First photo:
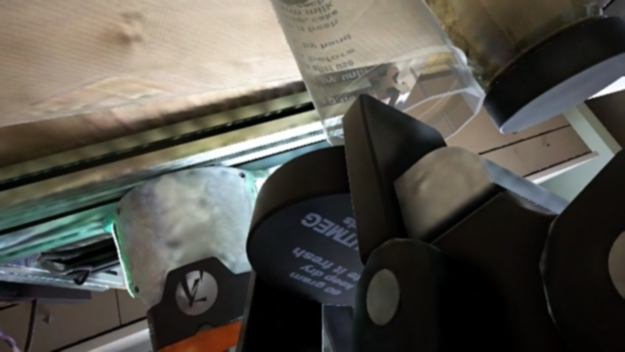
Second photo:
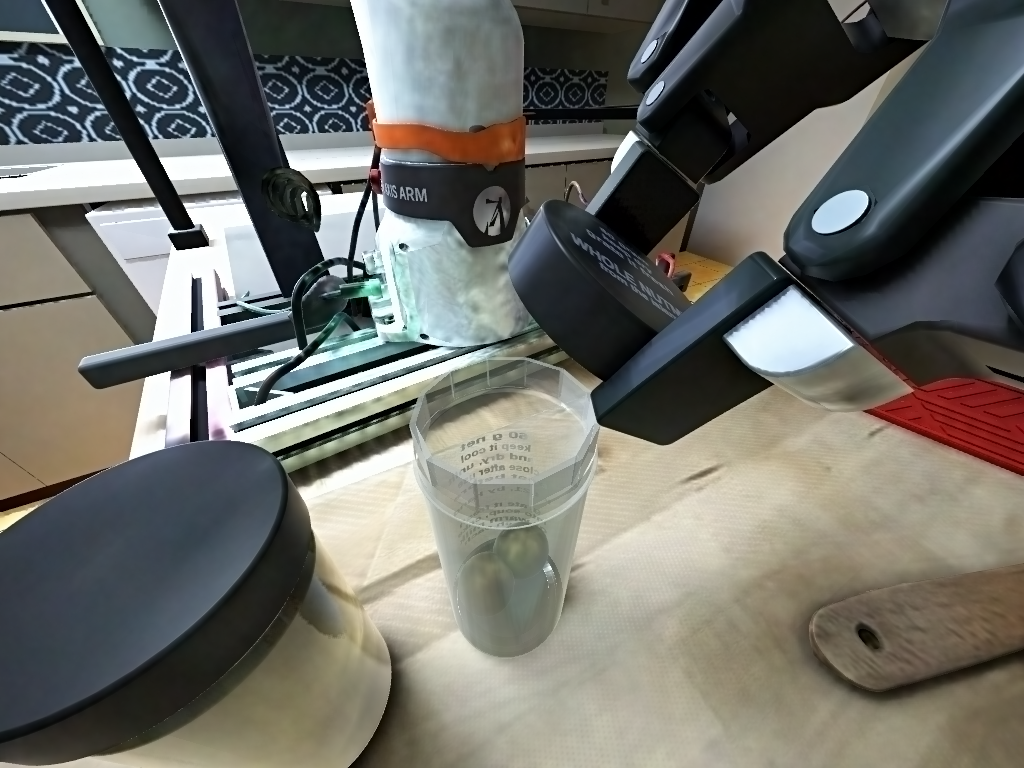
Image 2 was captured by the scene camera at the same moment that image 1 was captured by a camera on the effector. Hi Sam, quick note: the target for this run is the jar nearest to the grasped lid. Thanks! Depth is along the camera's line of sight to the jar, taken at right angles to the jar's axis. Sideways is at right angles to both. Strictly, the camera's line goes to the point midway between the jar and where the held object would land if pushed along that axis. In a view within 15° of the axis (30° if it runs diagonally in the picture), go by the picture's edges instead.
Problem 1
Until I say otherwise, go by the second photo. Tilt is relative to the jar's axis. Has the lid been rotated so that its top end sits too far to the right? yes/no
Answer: yes
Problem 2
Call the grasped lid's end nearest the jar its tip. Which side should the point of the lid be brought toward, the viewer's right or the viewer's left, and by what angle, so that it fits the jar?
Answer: The viewer's right, 33.2°
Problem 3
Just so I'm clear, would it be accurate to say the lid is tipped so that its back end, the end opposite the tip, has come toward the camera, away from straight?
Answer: Yes
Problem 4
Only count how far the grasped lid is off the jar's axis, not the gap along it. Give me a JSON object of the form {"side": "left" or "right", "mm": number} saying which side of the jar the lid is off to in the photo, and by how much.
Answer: {"side": "right", "mm": 19.7}
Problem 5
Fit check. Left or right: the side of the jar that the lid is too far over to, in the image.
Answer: Right
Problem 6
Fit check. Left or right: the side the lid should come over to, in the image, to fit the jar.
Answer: Left
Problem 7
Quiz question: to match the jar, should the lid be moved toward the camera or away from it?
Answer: Toward it
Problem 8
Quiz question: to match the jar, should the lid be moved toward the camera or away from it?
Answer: Toward it
